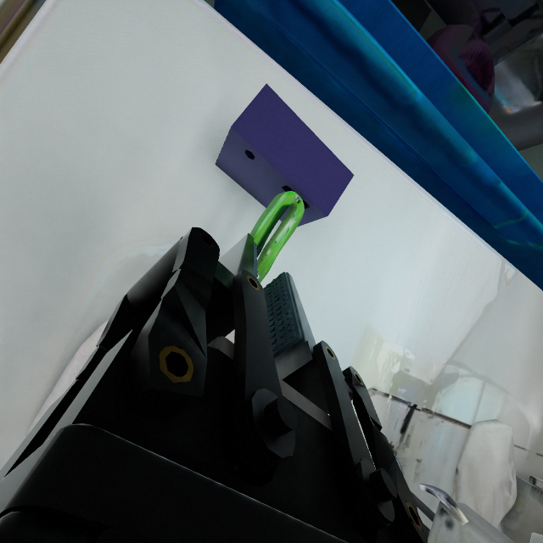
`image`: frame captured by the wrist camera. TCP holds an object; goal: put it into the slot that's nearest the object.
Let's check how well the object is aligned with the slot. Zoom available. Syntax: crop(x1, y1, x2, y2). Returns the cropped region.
crop(230, 170, 350, 290)
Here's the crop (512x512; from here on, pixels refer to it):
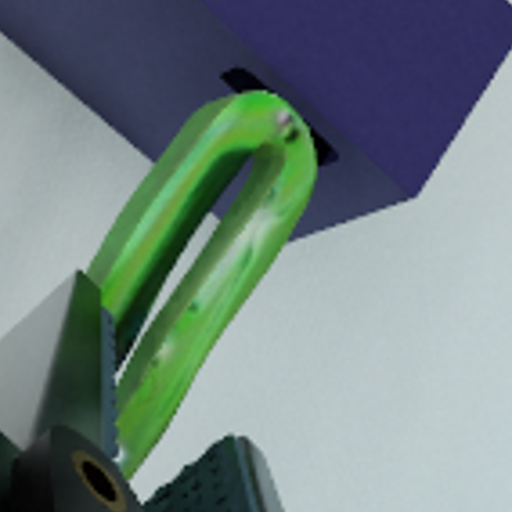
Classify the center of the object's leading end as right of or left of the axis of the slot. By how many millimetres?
0.0 mm
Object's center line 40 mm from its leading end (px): [152, 312]
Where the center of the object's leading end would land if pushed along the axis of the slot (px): [303, 84]
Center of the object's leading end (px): [283, 114]
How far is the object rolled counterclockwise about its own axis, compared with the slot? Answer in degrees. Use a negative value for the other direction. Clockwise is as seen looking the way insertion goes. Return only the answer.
-14
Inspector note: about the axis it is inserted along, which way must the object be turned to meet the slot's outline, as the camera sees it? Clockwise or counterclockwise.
counterclockwise
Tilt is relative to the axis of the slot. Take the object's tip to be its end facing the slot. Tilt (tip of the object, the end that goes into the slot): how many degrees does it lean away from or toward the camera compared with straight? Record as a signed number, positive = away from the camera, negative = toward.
3°
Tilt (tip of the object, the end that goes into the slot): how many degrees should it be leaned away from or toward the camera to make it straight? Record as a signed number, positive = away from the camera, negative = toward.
-3°
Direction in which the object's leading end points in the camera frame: [0.51, -0.82, 0.27]
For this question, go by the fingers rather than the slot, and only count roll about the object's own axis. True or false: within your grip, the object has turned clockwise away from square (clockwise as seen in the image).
True
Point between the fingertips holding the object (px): [115, 426]
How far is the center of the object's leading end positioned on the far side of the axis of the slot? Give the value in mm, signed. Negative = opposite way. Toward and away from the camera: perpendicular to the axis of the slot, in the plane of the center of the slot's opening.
-12.7
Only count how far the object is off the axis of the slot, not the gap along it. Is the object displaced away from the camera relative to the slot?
No
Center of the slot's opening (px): [281, 117]
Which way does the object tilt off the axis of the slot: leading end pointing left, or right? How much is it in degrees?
Left, 1°
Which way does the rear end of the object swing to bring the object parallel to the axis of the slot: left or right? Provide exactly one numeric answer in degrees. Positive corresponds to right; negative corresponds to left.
-1
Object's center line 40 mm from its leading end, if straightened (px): [146, 313]
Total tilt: 3°
